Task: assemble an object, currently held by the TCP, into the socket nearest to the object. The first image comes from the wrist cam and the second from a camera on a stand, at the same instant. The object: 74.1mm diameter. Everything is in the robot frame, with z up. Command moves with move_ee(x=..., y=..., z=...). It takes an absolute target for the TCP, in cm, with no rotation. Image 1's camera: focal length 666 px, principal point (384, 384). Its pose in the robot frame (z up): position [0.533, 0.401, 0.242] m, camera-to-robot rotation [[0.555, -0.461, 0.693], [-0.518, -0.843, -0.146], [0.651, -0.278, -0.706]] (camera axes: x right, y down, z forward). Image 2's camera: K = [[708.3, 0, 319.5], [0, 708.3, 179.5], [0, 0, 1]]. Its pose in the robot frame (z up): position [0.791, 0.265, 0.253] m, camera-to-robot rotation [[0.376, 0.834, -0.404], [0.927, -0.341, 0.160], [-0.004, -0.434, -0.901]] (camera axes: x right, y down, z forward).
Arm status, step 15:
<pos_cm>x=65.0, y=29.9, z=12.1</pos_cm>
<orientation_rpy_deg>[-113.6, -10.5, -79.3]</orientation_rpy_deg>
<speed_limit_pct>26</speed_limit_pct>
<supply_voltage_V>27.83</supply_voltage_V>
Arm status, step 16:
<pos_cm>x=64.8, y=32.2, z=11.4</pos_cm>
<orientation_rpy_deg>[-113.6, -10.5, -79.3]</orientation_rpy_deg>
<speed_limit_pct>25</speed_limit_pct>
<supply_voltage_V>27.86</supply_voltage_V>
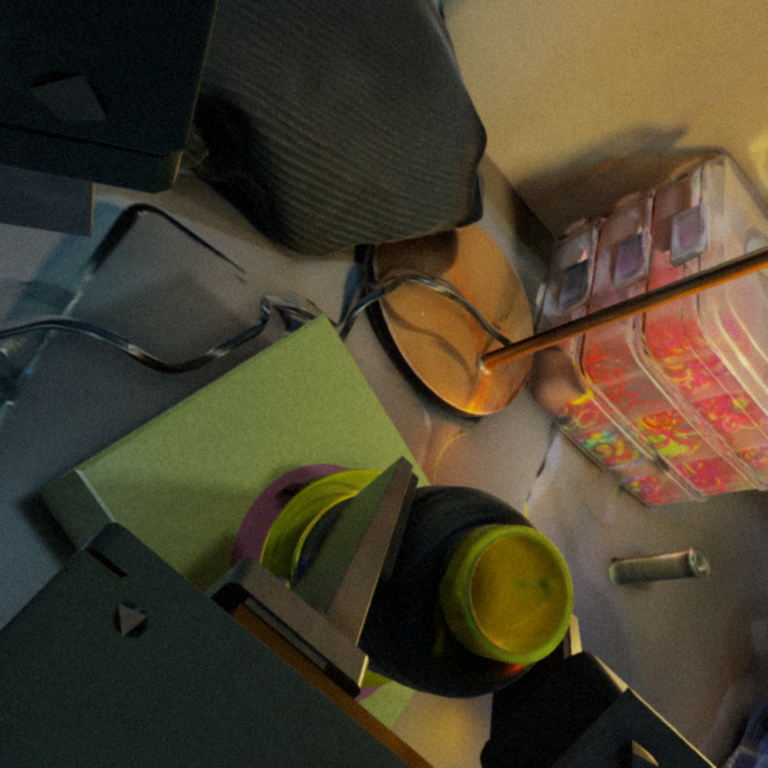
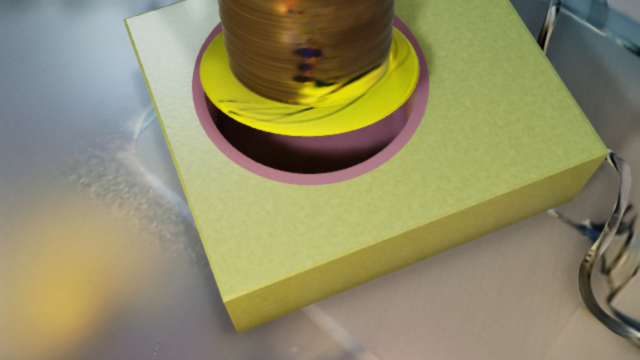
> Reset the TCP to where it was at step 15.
move_ee(x=65.0, y=29.9, z=12.1)
